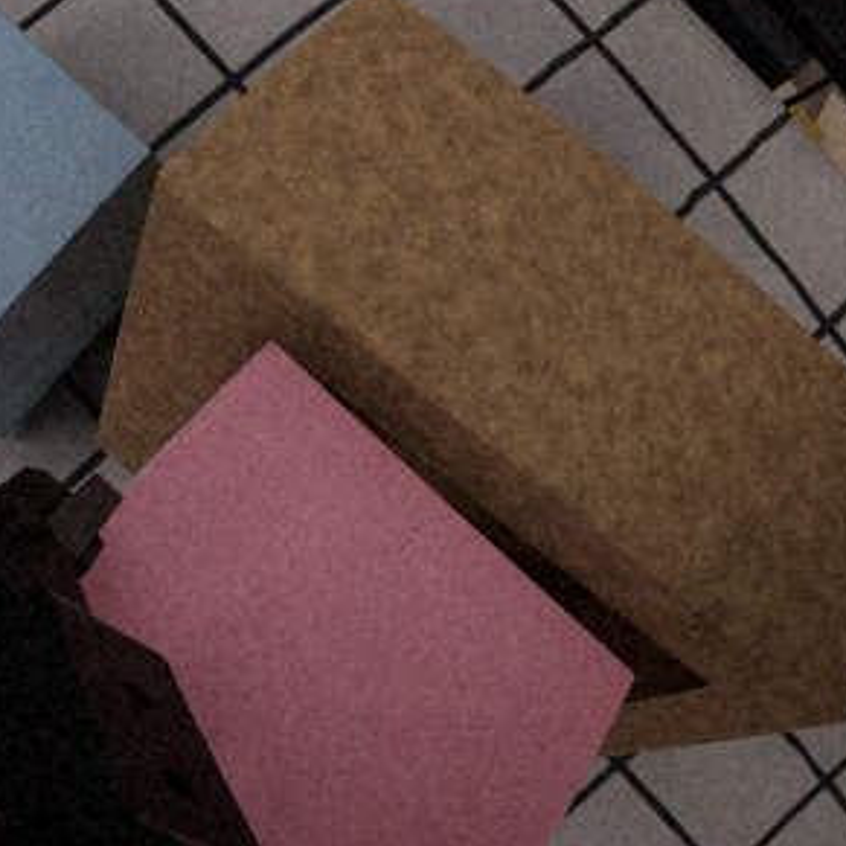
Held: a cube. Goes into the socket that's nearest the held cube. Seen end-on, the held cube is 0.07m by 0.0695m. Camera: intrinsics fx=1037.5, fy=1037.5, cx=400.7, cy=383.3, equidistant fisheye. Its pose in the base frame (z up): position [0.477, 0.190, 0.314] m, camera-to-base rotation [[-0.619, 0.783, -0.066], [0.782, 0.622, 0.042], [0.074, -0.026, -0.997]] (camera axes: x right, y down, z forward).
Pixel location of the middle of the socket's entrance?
(432, 590)
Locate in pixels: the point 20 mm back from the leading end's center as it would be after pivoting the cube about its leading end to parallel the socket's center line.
(281, 665)
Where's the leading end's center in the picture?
(352, 566)
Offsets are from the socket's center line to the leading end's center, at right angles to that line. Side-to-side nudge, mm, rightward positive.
13.0 mm
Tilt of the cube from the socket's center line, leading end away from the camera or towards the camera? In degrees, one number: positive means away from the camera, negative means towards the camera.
5
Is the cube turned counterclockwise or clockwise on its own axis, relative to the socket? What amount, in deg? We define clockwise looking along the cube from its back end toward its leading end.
8° clockwise
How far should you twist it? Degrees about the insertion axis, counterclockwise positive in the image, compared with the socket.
+8
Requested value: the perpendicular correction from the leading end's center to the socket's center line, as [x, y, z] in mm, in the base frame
[0.6, 13.4, -1.3]
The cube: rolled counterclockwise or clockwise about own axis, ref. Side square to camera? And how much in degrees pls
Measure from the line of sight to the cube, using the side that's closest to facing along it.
15° clockwise
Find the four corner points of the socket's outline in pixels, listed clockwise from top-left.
(320, 379), (712, 685), (505, 726), (224, 513)
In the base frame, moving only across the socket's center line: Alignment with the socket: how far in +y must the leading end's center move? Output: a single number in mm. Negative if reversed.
13.4
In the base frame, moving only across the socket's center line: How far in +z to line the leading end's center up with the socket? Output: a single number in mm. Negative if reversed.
-1.3
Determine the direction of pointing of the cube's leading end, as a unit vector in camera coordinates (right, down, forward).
[0.50, -0.65, 0.57]
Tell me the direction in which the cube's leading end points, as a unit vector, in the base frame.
[-0.86, 0.01, -0.51]
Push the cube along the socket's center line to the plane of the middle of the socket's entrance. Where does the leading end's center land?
(371, 539)
